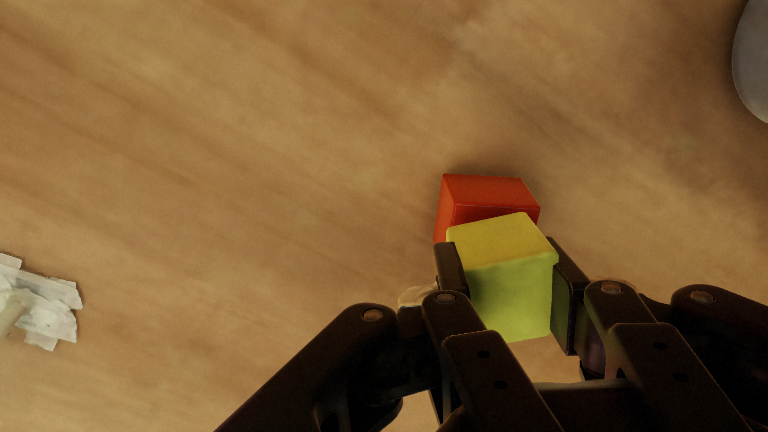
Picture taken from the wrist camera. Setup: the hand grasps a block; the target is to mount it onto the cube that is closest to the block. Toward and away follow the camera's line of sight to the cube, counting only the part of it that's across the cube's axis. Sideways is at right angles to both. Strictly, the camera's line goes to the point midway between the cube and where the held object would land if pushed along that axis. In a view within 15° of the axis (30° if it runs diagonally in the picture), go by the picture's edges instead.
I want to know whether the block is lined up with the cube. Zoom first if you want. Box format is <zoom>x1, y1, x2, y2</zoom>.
<zoom>340, 140, 580, 380</zoom>
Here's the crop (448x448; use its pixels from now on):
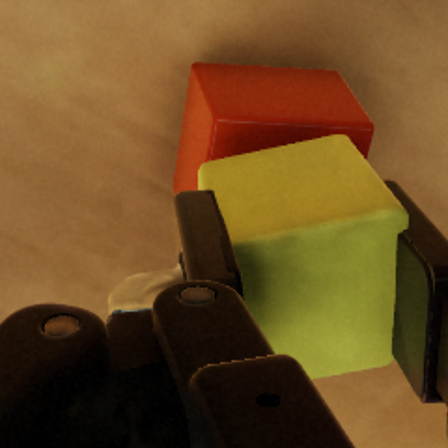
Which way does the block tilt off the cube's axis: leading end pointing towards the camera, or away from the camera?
Away
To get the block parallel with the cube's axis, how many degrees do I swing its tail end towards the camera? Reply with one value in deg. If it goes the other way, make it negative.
-7
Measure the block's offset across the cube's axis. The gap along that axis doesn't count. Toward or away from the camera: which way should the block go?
Away from the camera
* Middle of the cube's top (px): (281, 193)
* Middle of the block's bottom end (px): (271, 214)
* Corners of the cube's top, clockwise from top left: (212, 117), (378, 124), (344, 262), (190, 256)
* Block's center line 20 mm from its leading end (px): (293, 264)
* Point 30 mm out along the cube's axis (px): (323, 280)
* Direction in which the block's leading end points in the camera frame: [0.00, -0.35, 0.94]
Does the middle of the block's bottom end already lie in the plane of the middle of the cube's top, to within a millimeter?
No
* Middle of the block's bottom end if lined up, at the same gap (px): (293, 218)
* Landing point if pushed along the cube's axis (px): (260, 189)
